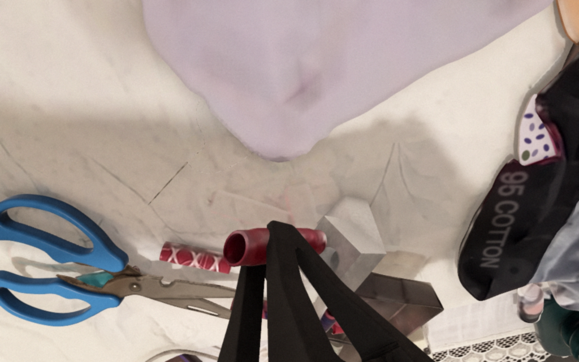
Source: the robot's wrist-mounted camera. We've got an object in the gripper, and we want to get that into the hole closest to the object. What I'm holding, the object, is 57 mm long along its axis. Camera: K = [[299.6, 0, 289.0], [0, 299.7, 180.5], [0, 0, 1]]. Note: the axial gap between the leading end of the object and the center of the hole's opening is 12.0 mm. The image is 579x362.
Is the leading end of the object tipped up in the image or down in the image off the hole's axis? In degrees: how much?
4° up
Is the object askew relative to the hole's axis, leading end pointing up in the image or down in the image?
up
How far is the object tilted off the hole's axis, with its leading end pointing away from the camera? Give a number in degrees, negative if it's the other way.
1
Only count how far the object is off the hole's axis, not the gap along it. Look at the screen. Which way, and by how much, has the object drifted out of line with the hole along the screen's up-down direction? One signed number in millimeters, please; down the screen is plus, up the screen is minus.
-10 mm
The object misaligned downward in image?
No
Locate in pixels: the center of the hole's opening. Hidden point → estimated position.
(326, 261)
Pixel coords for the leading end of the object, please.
(315, 242)
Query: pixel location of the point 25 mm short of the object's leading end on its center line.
(286, 244)
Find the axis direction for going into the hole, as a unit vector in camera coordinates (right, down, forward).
[0.62, 0.19, 0.76]
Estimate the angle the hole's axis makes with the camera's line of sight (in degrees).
32
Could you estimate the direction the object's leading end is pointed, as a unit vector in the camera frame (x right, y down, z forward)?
[0.61, 0.12, 0.78]
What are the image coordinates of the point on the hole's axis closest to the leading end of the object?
(314, 262)
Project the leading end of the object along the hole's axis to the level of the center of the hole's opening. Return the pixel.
(327, 243)
